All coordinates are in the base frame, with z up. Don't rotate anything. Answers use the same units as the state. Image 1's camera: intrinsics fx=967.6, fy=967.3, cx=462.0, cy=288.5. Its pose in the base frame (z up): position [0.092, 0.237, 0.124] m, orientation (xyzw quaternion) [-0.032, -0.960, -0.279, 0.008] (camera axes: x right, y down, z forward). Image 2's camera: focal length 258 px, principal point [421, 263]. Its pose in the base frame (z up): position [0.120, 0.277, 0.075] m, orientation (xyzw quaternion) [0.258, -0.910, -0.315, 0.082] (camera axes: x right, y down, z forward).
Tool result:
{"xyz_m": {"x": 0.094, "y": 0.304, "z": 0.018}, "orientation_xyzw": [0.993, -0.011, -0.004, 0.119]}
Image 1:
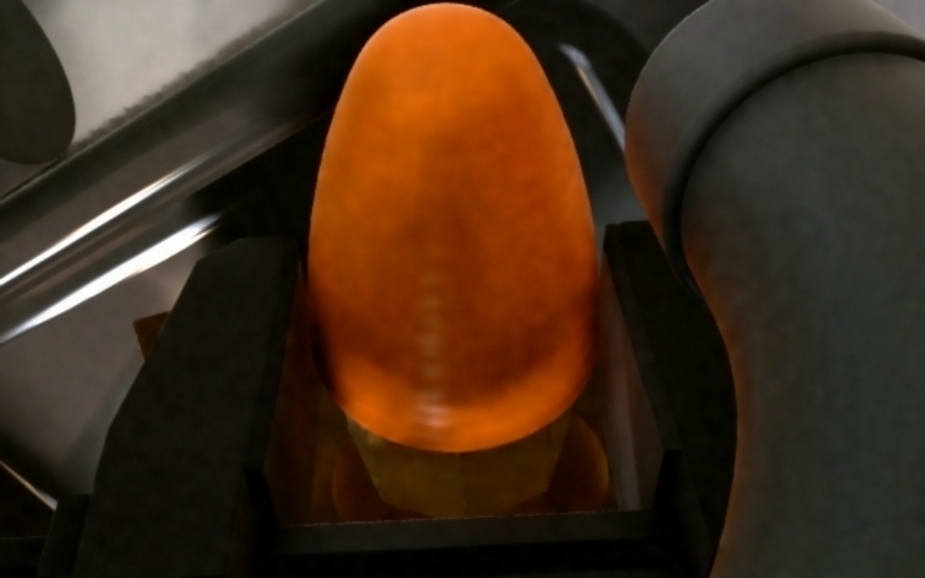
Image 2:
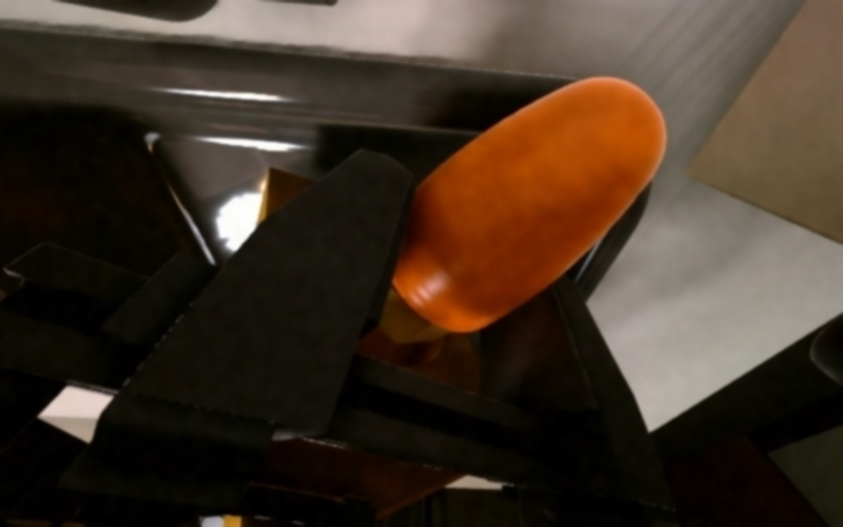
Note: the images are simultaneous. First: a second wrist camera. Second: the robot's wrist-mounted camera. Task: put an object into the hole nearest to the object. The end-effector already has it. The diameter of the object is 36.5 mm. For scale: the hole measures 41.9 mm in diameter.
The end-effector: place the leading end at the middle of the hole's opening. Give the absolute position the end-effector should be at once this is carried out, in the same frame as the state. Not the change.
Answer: {"x": 0.093, "y": 0.315, "z": 0.015}
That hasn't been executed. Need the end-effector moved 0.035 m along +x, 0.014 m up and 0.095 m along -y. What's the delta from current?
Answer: {"x": 0.035, "y": -0.095, "z": 0.014}
